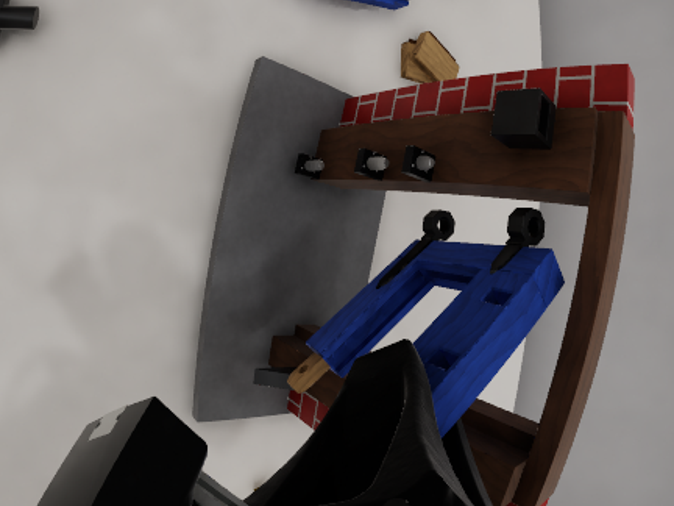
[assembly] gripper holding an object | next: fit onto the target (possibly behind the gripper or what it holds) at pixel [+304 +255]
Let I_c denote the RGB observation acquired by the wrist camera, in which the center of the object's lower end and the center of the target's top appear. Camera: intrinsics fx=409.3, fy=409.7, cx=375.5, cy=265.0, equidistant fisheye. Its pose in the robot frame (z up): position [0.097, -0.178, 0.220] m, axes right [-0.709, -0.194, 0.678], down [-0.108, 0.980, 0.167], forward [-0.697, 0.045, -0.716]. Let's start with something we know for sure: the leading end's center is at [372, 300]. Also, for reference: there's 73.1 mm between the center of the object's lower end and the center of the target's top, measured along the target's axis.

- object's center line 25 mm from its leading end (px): [401, 309]
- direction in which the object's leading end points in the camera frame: [-0.50, -0.09, 0.86]
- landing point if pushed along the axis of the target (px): [291, 272]
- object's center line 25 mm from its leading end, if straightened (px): [411, 313]
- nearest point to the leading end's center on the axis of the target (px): [387, 277]
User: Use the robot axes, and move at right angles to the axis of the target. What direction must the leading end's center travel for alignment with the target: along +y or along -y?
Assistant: -y
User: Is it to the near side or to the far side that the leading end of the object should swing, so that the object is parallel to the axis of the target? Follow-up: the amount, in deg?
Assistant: 14° to the near side
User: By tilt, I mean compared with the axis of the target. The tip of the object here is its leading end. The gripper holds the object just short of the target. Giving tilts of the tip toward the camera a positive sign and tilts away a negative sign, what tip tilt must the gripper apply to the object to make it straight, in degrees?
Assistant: +14°
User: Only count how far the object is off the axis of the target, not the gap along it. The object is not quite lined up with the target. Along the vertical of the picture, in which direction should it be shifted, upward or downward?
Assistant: Upward
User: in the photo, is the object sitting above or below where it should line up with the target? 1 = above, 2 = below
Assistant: 2
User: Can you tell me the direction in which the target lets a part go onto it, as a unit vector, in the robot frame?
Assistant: [0.00, 0.00, -1.00]
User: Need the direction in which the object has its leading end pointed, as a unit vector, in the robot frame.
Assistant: [-0.23, 0.05, -0.97]
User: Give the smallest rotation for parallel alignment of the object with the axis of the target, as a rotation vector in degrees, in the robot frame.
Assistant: [-3, -13, 0]
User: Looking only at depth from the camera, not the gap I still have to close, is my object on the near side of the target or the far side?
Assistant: It's on the near side.
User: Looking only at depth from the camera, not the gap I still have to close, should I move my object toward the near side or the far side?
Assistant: Toward the far side.
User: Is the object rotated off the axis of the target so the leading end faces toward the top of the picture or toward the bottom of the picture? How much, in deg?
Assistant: 1° down
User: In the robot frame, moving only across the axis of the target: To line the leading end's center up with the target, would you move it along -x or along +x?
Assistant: -x
